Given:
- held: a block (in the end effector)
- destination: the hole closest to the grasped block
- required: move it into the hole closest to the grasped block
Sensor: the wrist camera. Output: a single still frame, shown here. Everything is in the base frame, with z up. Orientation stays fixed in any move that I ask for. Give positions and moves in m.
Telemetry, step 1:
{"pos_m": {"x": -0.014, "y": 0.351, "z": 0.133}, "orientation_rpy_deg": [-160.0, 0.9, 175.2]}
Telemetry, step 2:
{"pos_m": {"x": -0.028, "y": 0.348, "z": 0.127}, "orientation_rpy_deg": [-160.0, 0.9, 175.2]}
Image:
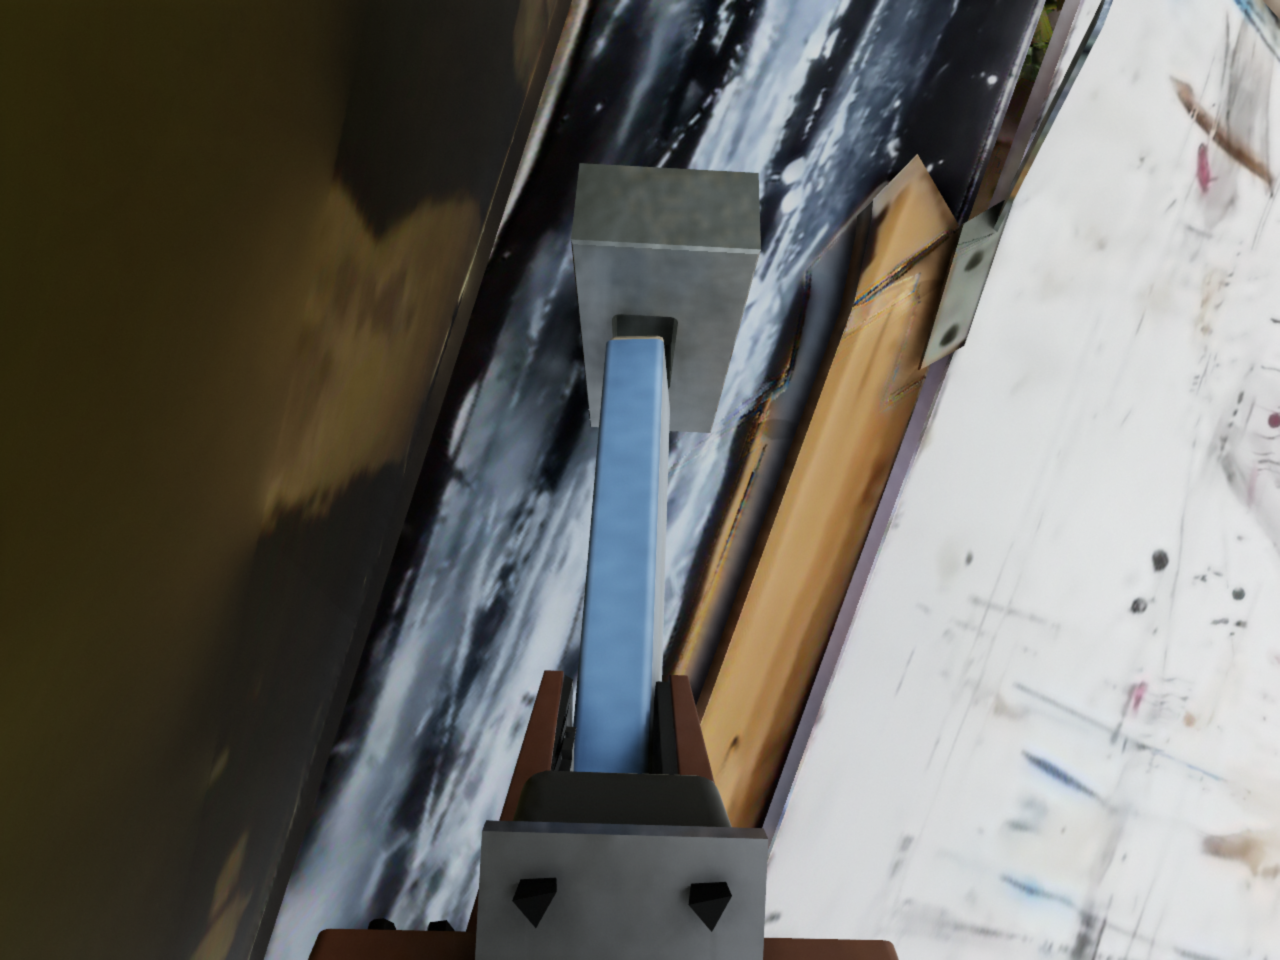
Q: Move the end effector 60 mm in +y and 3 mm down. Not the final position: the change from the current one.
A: {"x": 0.000, "y": 0.060, "z": -0.003}
